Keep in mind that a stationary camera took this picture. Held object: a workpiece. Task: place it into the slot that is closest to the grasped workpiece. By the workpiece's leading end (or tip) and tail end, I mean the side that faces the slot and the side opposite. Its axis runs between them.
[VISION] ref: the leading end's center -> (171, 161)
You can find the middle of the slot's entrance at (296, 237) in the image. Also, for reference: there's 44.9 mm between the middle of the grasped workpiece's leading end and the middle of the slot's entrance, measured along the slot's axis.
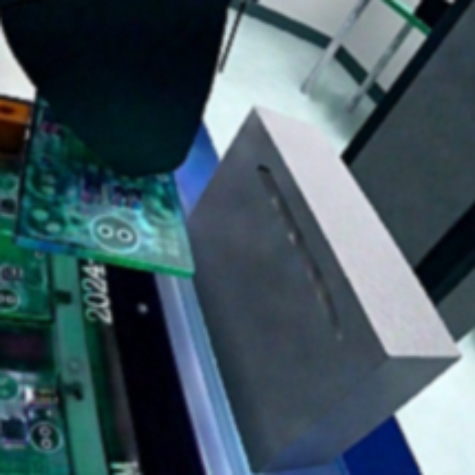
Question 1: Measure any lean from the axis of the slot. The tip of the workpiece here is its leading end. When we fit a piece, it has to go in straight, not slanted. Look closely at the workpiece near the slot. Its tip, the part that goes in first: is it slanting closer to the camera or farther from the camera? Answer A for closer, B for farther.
A
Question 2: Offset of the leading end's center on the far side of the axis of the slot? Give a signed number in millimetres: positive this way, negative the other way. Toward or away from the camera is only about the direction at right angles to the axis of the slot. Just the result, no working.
-9.1
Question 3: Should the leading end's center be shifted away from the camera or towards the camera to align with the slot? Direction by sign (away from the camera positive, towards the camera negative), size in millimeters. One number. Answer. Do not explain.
9.1
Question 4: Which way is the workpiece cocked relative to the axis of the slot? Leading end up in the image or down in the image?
Down
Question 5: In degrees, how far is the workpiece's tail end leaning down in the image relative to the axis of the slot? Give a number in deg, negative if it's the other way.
-3
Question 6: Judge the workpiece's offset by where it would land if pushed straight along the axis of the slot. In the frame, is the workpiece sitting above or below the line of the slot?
Above
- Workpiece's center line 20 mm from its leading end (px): (84, 137)
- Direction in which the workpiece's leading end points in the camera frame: [0.83, 0.17, 0.53]
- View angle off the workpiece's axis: 71°
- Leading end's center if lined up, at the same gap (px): (146, 208)
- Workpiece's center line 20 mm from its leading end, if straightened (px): (84, 142)
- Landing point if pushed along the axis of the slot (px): (326, 200)
